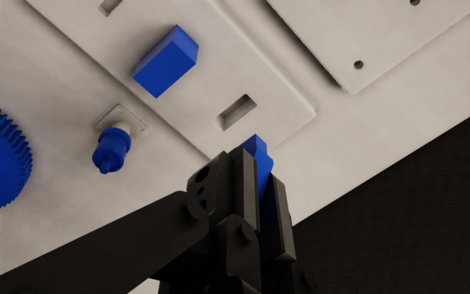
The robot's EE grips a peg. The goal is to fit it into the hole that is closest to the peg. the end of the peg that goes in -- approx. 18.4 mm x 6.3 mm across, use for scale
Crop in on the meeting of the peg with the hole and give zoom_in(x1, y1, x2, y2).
zoom_in(180, 60, 300, 180)
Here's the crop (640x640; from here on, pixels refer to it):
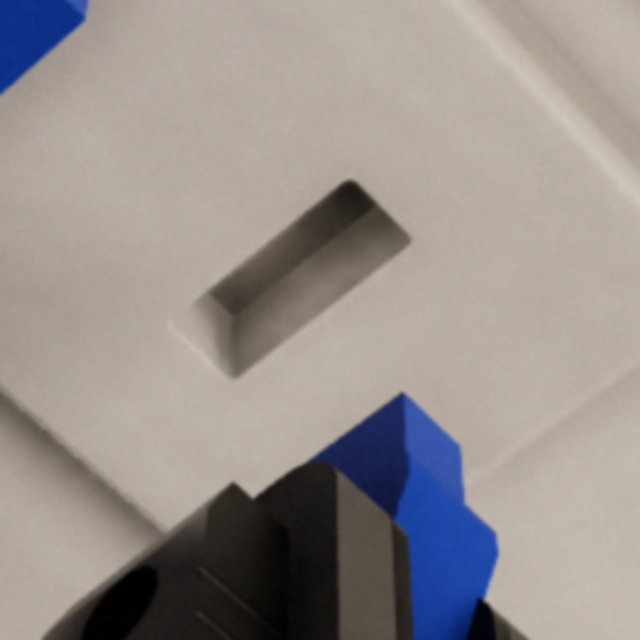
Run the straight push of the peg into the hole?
Not yet. Shift the peg 3.2 mm to the left and 2.0 mm toward the viewer. Then push it straight in.
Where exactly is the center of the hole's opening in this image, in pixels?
[289, 282]
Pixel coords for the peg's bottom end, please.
[333, 490]
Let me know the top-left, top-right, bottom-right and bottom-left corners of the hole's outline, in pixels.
[167, 323], [349, 177], [413, 241], [232, 382]
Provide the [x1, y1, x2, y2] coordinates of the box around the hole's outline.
[167, 177, 413, 382]
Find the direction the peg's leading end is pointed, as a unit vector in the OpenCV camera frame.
[0.01, -0.58, 0.81]
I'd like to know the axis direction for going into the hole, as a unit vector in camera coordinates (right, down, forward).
[0.00, -0.57, 0.82]
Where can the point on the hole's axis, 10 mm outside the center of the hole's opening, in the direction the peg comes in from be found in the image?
[289, 350]
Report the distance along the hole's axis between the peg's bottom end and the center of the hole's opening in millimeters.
25.6 mm
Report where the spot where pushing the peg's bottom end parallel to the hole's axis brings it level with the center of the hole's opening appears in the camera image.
[329, 304]
